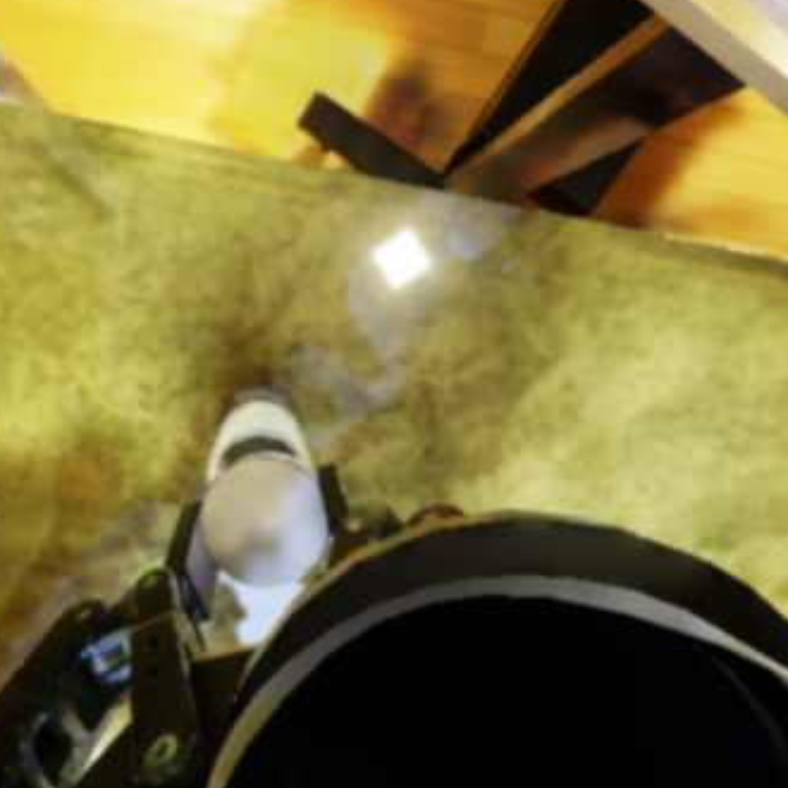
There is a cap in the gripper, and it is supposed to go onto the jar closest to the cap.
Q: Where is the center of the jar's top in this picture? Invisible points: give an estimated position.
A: [259, 483]

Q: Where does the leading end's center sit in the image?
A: [268, 515]

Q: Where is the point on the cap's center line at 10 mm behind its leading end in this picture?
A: [264, 520]

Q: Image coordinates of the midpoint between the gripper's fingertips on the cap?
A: [265, 504]

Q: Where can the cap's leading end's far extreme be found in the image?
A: [270, 578]

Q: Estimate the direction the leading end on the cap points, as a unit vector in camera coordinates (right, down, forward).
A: [0.14, -0.02, 0.99]

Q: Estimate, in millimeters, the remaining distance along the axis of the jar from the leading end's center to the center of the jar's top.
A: Unclear from this far: probably 0 to 20 mm. A closer look would help.

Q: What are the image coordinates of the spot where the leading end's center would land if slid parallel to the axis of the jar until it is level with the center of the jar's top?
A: [268, 503]

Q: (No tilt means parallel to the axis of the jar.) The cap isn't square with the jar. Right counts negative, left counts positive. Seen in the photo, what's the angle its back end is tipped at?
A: 9°

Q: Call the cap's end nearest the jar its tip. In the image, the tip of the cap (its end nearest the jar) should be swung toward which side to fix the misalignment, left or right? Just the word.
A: left

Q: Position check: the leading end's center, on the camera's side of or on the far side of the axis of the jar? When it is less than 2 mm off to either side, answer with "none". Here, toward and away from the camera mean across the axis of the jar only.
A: Far side

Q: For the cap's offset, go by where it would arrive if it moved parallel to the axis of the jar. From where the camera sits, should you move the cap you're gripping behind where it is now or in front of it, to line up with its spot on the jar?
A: In front

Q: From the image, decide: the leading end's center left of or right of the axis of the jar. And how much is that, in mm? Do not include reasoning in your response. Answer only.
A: 3.0 mm right
